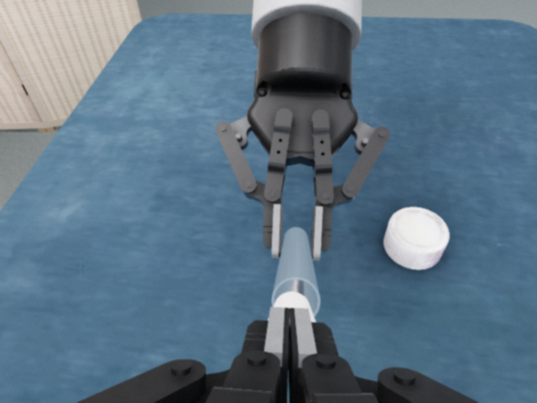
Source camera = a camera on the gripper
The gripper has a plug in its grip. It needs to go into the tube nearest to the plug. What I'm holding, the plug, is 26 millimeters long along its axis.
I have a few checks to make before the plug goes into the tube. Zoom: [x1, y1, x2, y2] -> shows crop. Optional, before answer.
[240, 240, 350, 350]
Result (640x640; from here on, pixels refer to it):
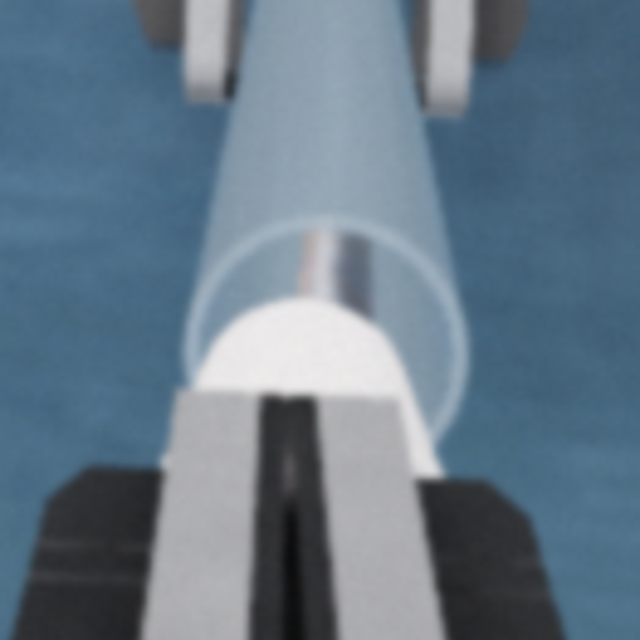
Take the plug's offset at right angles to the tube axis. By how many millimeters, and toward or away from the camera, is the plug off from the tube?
1.6 mm away from the camera.
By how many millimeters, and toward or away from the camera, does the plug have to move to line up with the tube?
1.6 mm toward the camera.
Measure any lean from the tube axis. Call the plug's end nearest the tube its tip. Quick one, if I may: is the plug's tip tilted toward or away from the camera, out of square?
Toward
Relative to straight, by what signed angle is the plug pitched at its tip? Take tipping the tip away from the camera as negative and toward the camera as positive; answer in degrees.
+8°
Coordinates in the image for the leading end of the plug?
[303, 394]
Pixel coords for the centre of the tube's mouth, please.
[325, 356]
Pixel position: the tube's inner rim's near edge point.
[325, 231]
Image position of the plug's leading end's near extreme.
[302, 294]
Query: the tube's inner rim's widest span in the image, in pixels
251 px
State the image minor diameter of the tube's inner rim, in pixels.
246 px
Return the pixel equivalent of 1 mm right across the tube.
13.5
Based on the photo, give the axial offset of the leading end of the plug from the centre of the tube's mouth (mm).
4.1 mm
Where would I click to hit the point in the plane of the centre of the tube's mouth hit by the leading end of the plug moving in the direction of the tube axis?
[303, 378]
